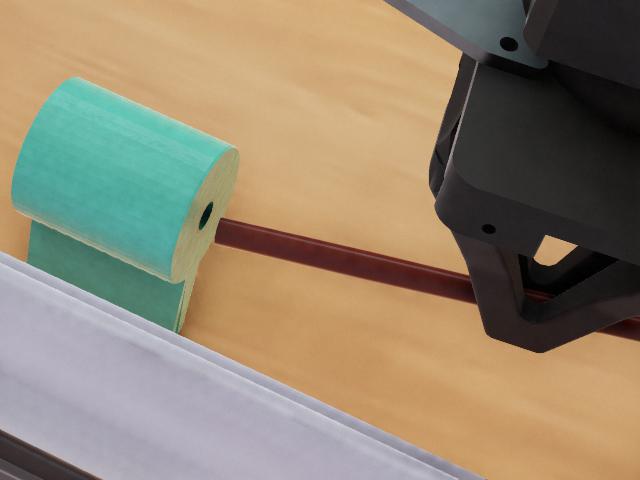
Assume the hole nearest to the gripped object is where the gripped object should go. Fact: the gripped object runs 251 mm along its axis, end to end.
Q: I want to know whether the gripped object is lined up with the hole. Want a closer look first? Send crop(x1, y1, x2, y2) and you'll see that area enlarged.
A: crop(150, 150, 350, 350)
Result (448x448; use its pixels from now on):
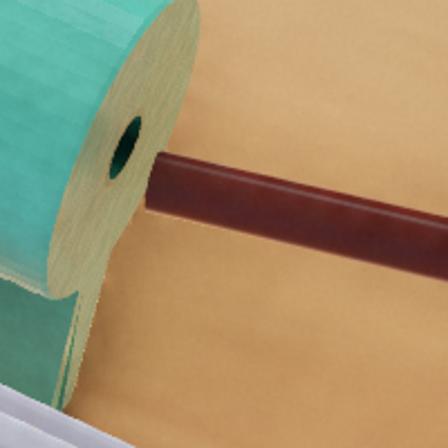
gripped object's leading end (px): [153, 180]
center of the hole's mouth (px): [125, 147]
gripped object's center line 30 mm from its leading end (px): [433, 246]
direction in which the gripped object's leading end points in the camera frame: [-0.97, -0.22, 0.12]
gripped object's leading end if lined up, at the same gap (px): [166, 166]
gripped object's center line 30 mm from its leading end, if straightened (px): [414, 298]
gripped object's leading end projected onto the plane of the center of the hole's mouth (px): [111, 162]
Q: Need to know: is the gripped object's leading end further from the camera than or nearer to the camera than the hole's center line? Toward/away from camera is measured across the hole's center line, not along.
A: nearer
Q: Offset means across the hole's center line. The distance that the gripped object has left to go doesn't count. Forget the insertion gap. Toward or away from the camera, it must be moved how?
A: Away from the camera
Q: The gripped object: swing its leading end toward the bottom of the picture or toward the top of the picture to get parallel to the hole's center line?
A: up
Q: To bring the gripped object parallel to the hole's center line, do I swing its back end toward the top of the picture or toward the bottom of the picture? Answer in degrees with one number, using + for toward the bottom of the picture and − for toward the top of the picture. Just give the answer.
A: 11
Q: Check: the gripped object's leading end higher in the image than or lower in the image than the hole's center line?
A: lower
